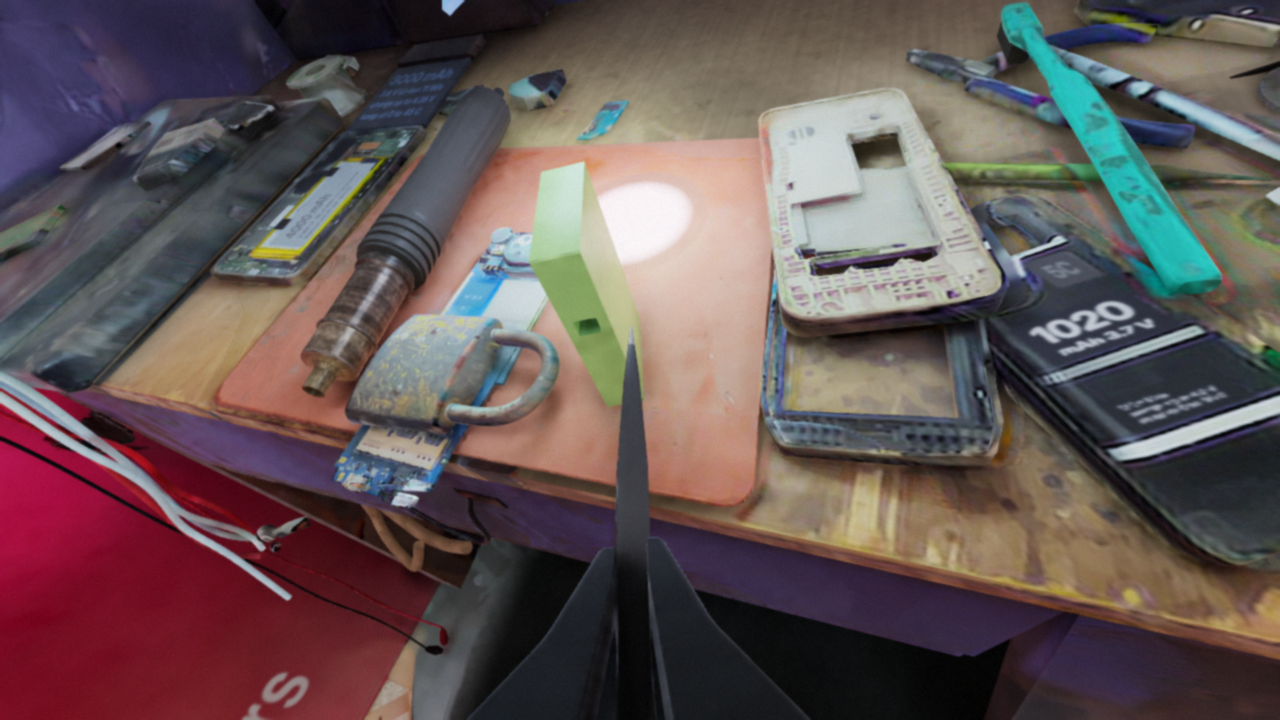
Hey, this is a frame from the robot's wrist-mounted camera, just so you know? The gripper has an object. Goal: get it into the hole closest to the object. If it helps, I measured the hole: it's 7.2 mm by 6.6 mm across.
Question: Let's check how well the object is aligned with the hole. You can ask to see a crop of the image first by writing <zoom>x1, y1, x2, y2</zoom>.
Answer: <zoom>540, 230, 730, 420</zoom>
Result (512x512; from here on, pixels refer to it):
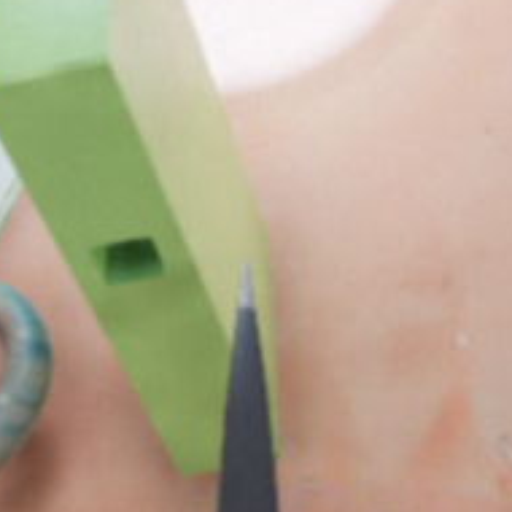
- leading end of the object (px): (244, 265)
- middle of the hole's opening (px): (128, 261)
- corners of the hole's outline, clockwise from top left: (87, 248), (150, 236), (168, 274), (106, 286)
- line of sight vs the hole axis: 49 deg
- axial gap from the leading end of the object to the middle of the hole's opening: 3 mm
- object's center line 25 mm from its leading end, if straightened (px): (251, 460)
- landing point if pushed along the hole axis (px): (244, 248)
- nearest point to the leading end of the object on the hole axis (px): (127, 279)

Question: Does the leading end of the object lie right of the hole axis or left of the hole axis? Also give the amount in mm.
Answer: right, 13 mm

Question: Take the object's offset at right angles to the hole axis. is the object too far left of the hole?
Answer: no

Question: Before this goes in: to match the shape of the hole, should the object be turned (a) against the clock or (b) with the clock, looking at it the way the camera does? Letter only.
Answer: a

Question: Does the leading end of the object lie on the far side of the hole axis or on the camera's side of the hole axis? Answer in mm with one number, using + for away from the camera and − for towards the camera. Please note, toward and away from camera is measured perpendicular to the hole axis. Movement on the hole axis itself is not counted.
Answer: -2

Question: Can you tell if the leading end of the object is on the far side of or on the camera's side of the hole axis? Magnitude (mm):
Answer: camera's side, 2 mm
